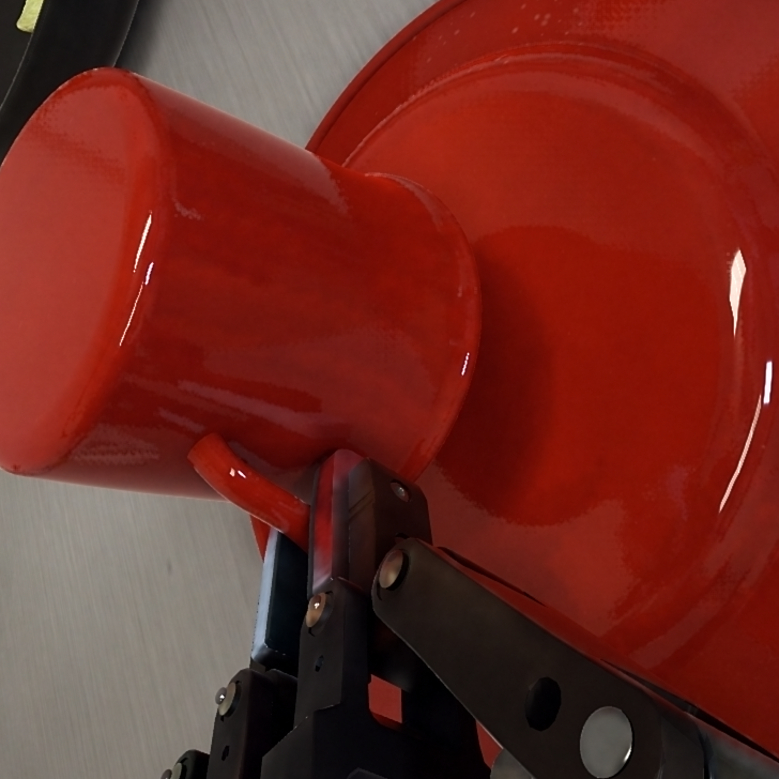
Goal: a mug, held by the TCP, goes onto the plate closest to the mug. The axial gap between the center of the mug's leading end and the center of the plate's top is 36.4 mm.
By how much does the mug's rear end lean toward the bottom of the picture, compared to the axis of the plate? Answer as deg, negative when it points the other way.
-6
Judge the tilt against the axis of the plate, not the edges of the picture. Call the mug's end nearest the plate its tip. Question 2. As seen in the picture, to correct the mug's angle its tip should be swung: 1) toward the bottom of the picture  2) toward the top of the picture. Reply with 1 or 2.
2
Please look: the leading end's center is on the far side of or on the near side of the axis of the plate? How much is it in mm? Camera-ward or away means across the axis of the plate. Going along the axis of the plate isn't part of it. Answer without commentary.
far side, 6 mm
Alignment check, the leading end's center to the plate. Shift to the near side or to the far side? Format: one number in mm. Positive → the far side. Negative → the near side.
-6
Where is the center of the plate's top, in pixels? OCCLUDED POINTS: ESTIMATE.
(451,363)
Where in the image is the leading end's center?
(343,348)
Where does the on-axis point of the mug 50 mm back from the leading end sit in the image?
(176,301)
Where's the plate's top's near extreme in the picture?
(688,397)
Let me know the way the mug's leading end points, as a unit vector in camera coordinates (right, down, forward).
[0.67, 0.18, 0.71]
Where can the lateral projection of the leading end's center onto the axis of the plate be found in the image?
(359,350)
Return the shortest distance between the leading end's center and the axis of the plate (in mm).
6 mm
